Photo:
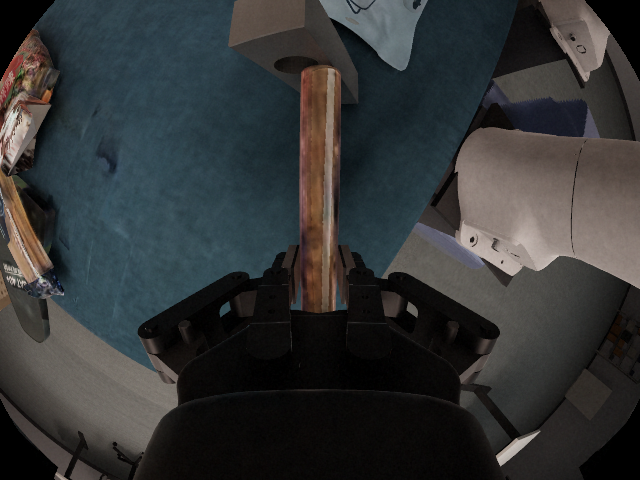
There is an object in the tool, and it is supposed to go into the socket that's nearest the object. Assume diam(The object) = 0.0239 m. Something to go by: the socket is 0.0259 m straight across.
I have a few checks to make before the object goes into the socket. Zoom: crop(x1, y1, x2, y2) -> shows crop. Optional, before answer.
crop(230, 0, 430, 200)
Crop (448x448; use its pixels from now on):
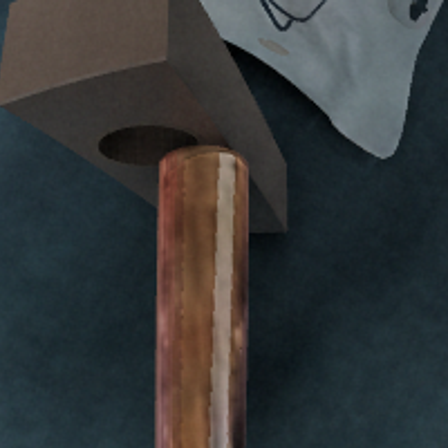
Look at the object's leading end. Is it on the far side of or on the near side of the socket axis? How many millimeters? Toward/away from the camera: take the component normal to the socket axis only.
Far side, 8.0 mm
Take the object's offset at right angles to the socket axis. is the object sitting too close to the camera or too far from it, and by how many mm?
too far from the camera, 8.0 mm
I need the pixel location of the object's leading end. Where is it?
(203, 159)
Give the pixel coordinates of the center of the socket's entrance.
(148, 146)
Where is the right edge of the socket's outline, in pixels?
(199, 147)
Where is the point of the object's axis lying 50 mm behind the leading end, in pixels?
(201, 333)
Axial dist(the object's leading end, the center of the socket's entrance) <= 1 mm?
Yes
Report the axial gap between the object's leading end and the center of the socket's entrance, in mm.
0.3 mm
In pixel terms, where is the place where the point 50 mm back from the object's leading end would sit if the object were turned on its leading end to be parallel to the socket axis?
(202, 333)
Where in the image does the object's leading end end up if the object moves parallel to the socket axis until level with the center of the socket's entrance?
(203, 158)
